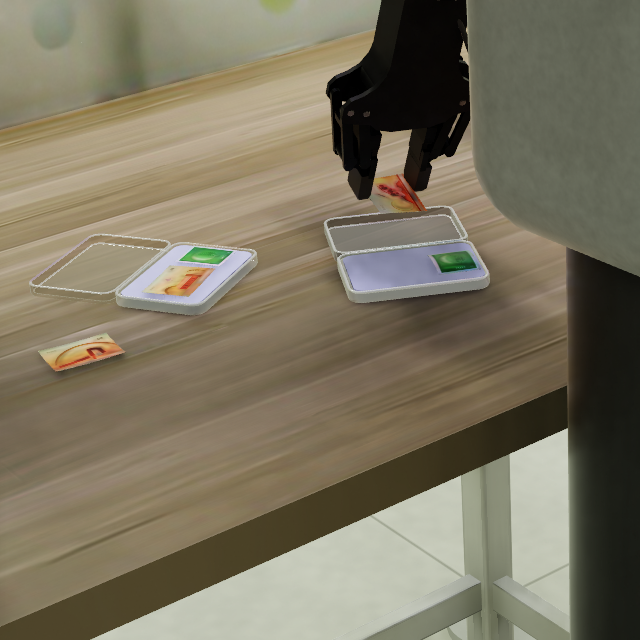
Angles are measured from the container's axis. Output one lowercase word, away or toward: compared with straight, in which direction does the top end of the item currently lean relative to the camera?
toward

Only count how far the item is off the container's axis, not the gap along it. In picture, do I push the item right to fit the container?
Yes

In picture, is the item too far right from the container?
No

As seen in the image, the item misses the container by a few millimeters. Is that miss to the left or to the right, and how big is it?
To the left, 5 mm

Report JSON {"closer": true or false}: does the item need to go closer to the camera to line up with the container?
{"closer": true}

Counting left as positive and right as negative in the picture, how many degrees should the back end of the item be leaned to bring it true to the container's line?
9.4°

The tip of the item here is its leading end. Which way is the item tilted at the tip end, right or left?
Left

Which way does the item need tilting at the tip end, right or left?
Right
